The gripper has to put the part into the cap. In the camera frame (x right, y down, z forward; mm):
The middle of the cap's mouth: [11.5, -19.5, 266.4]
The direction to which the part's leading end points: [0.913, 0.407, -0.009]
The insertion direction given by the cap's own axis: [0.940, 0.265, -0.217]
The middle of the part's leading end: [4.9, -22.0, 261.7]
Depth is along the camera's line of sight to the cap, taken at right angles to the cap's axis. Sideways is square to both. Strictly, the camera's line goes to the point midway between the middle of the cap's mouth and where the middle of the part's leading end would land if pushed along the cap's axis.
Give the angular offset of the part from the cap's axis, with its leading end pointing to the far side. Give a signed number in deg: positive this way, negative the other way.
11

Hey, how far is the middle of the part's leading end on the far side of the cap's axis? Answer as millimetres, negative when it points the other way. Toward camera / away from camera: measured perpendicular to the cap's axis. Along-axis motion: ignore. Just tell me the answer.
-6.0

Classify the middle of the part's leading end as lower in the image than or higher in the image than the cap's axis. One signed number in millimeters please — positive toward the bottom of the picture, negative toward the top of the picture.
-1.1

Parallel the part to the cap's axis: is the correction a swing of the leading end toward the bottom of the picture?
no
